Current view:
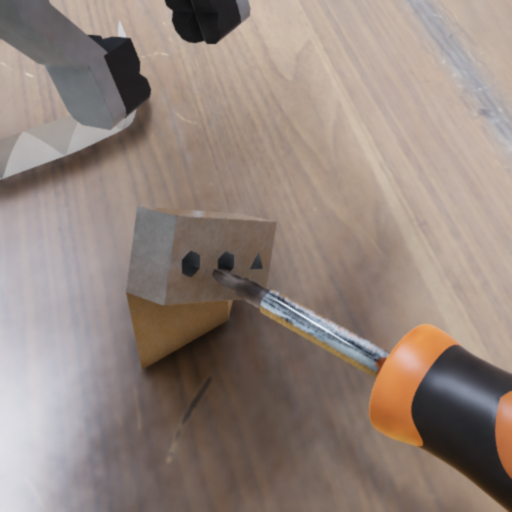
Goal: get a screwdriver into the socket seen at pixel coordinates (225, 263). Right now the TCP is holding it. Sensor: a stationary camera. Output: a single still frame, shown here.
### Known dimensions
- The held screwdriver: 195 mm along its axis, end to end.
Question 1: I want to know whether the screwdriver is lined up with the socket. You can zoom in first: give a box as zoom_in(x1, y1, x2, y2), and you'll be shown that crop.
zoom_in(120, 190, 270, 340)
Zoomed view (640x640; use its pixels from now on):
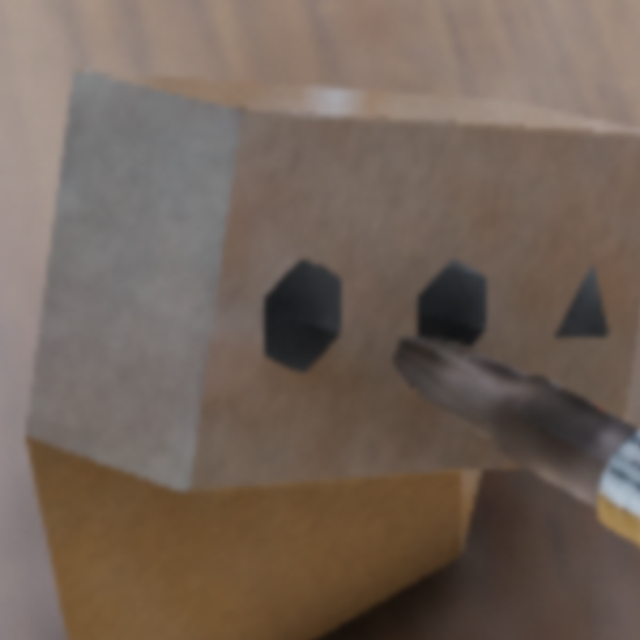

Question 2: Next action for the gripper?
Tilt the screwdriver's back end 10 degrees toward the top of the picture and 4 degrees to the near side, pivoting on its leading end. Move the screwdriver 3.7 mm toward the top of the picture and 9.5 mm to the far side. Then guide it straight in.
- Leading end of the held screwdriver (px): (403, 348)
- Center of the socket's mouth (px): (452, 314)
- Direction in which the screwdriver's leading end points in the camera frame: [-0.73, -0.37, 0.57]
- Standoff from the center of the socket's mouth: 4.3 mm
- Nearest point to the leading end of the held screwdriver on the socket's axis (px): (490, 324)
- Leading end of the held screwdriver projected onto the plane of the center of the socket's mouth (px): (364, 337)
